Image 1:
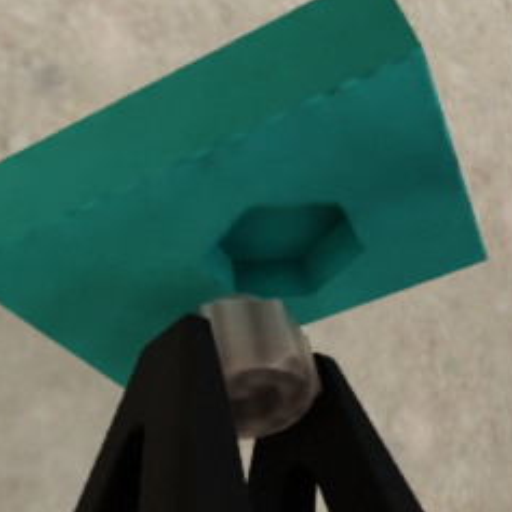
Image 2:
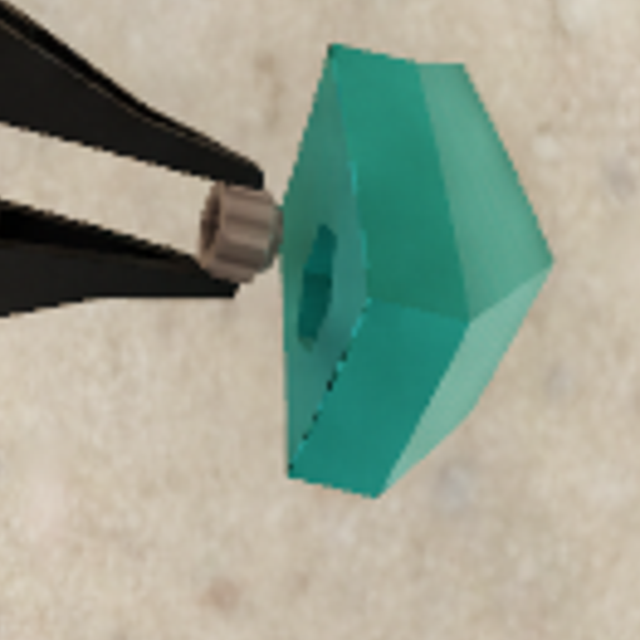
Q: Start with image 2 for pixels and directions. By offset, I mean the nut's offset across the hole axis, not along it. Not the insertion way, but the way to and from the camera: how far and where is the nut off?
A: 6.1 mm too far from the camera
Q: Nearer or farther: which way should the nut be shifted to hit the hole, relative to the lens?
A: Nearer
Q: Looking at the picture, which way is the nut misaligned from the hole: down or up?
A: Up
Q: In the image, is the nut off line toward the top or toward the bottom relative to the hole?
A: Toward the top
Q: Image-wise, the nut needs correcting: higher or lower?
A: Lower
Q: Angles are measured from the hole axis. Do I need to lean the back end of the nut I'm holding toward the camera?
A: No.
